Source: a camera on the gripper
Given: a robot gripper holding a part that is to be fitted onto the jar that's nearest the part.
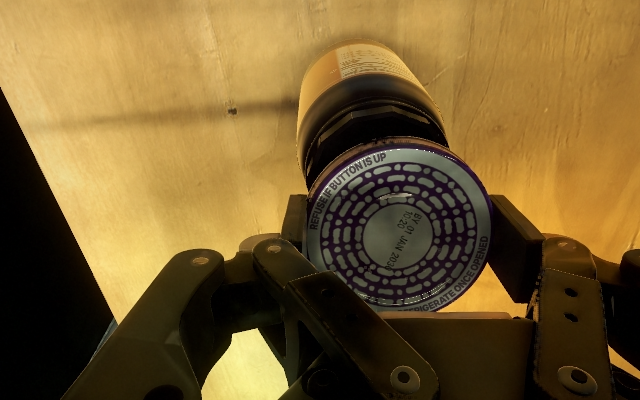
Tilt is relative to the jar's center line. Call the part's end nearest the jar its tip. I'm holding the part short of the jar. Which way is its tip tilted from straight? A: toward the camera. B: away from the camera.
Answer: B
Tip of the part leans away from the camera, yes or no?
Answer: Yes
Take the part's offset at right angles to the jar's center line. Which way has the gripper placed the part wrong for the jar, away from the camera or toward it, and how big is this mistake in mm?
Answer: Away from the camera, 4.9 mm.
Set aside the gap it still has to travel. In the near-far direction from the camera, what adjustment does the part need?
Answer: Move it nearer the camera.
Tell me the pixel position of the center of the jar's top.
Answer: x=380, y=182
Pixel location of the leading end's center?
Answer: x=394, y=228
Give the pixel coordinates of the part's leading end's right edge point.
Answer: x=486, y=201
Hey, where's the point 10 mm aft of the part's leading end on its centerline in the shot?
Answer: x=398, y=239
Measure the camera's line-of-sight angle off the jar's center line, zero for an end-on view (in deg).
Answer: 29.0
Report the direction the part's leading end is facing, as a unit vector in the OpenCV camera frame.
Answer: [0.00, -0.31, 0.95]
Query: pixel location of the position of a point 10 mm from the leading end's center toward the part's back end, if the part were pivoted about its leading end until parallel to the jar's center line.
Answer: x=398, y=244
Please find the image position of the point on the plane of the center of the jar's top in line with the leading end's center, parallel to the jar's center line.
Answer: x=383, y=191
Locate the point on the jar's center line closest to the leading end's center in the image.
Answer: x=390, y=217
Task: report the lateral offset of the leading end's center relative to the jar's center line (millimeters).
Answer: 4.9
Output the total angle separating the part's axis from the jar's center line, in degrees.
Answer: 11.9
